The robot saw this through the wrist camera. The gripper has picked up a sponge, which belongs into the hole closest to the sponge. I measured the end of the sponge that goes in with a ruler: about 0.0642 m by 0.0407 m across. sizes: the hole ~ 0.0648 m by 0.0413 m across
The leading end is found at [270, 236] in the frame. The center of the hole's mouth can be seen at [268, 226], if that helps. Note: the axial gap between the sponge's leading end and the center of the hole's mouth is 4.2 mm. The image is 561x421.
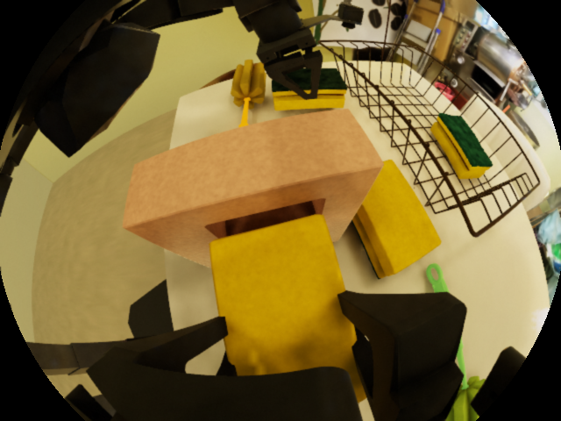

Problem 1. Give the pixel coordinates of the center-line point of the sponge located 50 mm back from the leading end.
[288, 318]
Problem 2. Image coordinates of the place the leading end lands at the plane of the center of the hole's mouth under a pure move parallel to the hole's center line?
[269, 229]
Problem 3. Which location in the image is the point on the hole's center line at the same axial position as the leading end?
[270, 232]
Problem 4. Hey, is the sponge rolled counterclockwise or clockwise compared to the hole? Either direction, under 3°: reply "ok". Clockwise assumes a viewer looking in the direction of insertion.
counterclockwise
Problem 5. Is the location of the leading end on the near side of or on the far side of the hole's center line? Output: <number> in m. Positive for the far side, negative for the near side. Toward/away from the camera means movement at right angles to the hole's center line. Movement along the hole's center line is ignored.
0.0060
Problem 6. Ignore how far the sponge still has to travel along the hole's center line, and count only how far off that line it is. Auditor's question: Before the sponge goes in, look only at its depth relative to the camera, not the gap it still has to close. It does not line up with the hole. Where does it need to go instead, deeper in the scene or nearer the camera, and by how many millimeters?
Nearer the camera, 6.0 mm
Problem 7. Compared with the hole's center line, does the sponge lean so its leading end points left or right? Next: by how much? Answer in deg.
right, 0.2°
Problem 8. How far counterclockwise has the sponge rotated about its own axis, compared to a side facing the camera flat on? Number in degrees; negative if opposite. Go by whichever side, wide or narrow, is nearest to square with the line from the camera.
9.5
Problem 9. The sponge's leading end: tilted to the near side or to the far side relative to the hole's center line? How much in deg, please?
near side, 1.1°
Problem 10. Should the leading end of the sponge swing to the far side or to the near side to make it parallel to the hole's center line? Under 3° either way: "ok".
ok
